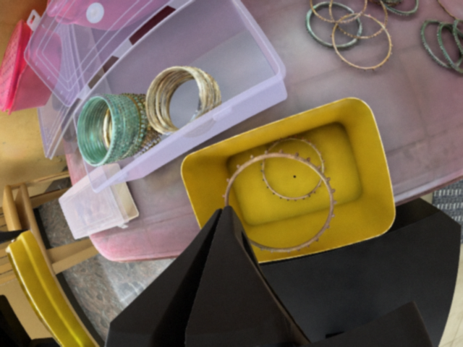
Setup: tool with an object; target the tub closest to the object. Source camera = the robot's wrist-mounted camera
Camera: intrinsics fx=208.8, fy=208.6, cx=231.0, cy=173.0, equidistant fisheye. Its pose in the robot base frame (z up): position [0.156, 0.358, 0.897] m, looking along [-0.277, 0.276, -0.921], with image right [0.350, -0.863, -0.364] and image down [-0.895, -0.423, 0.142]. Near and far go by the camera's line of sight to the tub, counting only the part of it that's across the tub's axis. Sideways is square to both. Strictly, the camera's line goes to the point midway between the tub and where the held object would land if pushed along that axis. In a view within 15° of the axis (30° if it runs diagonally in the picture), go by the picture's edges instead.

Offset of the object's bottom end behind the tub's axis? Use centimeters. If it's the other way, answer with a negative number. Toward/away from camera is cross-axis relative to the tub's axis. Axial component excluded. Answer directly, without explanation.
0.2
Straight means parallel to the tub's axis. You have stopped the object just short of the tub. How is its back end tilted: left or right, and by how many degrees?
Right, 8°
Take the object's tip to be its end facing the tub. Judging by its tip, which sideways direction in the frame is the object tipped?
Left
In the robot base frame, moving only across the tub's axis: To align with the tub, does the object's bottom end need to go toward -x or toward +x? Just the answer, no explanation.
+x
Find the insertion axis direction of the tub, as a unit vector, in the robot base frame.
[0.00, 0.00, -1.00]
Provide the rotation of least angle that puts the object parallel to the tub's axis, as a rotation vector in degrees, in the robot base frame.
[-8, 7, 0]
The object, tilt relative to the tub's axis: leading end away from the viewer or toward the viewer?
Toward
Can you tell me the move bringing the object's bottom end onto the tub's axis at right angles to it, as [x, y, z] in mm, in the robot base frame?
[1.7, 0.3, 0.0]
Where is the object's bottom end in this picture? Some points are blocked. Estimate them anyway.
x=278, y=206
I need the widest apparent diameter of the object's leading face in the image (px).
112 px
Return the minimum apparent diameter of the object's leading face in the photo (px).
101 px
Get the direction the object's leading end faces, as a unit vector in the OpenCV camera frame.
[0.28, -0.31, 0.91]
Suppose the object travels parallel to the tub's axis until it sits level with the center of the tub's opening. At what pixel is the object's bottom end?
x=283, y=197
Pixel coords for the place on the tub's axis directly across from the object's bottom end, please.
x=279, y=203
